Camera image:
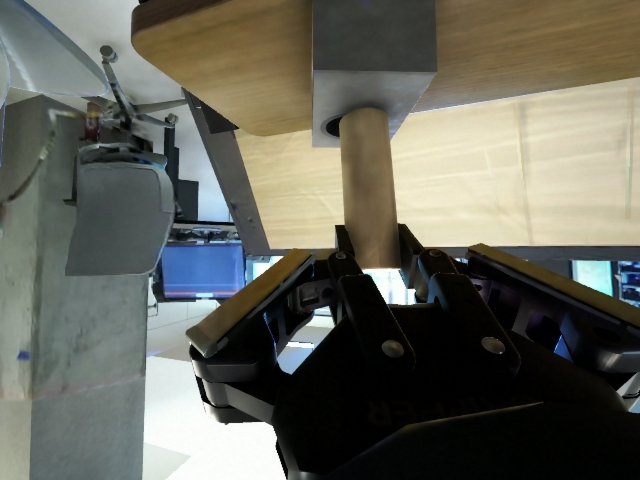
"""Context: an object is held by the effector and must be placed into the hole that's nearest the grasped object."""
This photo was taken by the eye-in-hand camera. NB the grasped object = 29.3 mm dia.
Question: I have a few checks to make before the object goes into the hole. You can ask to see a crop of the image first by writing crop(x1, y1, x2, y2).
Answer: crop(240, 40, 510, 310)
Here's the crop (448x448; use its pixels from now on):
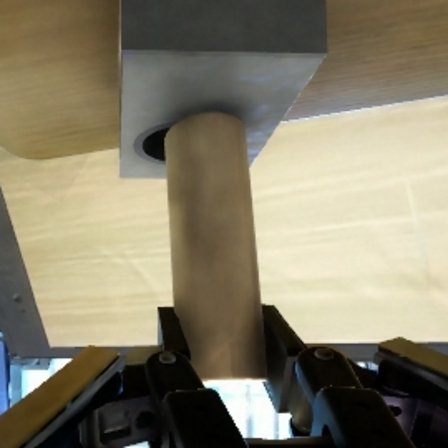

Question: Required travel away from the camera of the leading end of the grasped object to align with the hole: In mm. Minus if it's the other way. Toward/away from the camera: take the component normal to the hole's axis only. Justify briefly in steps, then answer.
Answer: Leading end at [204, 136], hole at [181, 145]
Gap along the axis ≈ 3.1 mm
Pushed straight in, it lands at [204, 128]
Its miss has a component of 15.4 px nearer to the camera
Scale that way ≈ 1.25 px/mm
Offset = 15.4 / 1.25 = 12.3 mm
Answer: 12.3

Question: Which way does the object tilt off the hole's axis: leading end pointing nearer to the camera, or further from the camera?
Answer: Further

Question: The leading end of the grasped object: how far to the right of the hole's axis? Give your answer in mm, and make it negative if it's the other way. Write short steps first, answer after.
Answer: Leading end at [204, 136], hole at [181, 145]
Gap along the axis ≈ 3.1 mm
Pushed straight in, it lands at [204, 128]
Its miss has a component of 23.6 px to the right
Scale that way ≈ 2.66 px/mm
Offset = 23.6 / 2.66 = 8.9 mm
Answer: 8.9

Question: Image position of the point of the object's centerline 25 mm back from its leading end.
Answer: [209, 200]

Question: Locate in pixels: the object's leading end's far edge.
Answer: [204, 158]

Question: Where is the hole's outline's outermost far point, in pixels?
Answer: [182, 161]

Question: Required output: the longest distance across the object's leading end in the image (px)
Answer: 82 px

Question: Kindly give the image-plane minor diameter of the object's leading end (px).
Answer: 46 px

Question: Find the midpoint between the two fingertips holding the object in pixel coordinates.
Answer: [212, 330]

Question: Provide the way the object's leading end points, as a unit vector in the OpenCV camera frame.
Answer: [-0.04, -0.98, 0.18]

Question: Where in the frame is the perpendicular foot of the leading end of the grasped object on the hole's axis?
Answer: [181, 152]

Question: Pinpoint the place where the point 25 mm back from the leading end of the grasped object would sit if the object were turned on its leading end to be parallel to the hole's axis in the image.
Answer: [205, 203]

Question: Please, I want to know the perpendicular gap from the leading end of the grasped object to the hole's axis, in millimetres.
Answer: 15.1 mm
